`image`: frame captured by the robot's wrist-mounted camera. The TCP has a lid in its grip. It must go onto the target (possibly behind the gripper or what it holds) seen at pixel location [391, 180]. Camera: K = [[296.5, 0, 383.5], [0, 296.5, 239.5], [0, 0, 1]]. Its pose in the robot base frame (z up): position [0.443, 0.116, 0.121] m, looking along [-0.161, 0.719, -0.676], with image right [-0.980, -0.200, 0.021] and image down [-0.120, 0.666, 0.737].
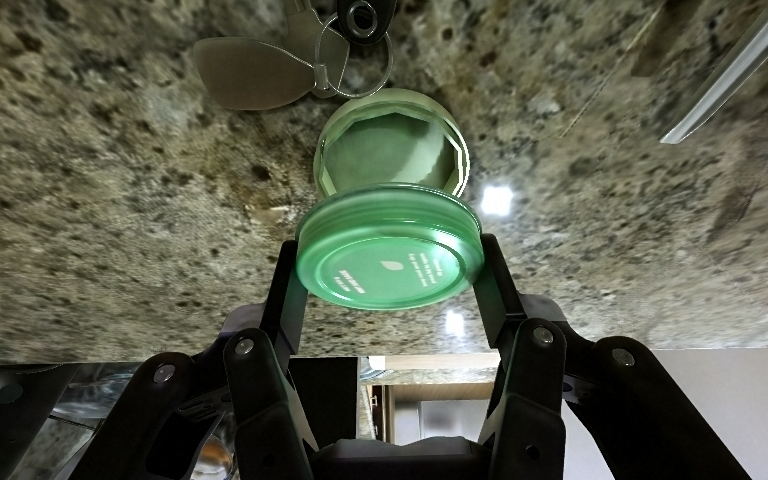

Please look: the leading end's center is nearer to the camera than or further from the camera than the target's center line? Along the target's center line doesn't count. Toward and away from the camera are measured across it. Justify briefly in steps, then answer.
Leading end at (388, 245), target at (391, 180)
Gap along the axis ≈ 27.7 mm
Pushed straight on, it lands at (386, 201)
Its miss has a component of 20.1 px further from the camera
Scale that way ≈ 1.76 px/mm
Offset = 20.1 / 1.76 = 11.4 mm
Answer: Further
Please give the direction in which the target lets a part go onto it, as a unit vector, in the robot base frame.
[0.00, 0.00, -1.00]
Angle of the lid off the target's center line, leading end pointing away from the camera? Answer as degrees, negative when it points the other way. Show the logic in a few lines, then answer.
If it were straight, the lid would be seen about 49° from end-on
It's seen about 57° from end-on
Its tail end leans 57 - 49 = 8° further from the camera, so its leading end points nearer to the camera
Answer: -8
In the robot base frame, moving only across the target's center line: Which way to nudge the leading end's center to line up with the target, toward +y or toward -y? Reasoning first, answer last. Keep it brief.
Move to the right ≈ 2.7 mm, along [-0.97, -0.25, 0.00]
Move further from the camera ≈ -11.4 mm, along [-0.25, 0.97, 0.00]
y: 2.7 × -0.25 + -11.4 × 0.97 = -11.7 mm
Answer: -y
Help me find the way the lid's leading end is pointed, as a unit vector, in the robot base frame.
[0.04, -0.15, -0.99]
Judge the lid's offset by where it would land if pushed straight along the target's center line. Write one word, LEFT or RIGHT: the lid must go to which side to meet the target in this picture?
RIGHT
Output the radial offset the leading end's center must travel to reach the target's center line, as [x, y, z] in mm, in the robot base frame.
[0.3, -11.7, 0.0]
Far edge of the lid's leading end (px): (391, 284)
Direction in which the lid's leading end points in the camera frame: [-0.03, -0.83, 0.56]
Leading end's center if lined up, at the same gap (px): (394, 225)
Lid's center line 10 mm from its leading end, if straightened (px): (389, 265)
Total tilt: 9°
